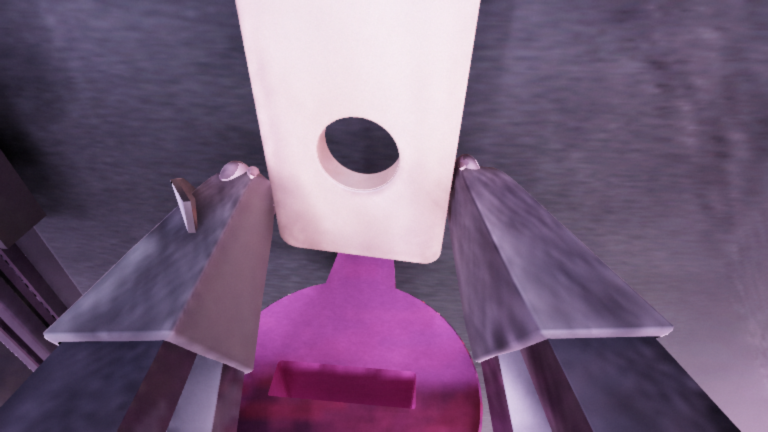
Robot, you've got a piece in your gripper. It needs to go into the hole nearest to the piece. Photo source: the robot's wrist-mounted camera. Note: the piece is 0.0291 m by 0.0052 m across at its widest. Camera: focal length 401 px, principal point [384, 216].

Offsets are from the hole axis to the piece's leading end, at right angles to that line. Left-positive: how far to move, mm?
5.2 mm
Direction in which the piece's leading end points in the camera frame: [-0.02, 0.77, 0.64]
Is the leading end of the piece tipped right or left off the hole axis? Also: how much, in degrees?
Left, 0.3°
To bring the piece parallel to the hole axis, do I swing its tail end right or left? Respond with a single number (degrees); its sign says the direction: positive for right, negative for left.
-0.3
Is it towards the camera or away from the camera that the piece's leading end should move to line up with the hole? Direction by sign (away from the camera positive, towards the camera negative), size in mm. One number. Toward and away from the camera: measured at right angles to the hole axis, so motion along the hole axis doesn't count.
-7.9
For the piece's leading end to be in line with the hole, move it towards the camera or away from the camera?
Towards
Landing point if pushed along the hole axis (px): [364, 350]
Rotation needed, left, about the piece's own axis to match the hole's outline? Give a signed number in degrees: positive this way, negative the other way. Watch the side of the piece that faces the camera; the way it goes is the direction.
-3.7
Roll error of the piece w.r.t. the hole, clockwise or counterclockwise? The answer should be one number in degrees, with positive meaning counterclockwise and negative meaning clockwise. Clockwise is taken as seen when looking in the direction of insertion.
-3.7
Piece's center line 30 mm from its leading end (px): [358, 91]
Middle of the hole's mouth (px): [343, 383]
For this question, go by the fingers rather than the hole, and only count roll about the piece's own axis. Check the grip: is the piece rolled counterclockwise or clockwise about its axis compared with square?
Clockwise
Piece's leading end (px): [361, 246]
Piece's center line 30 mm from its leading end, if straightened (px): [357, 91]
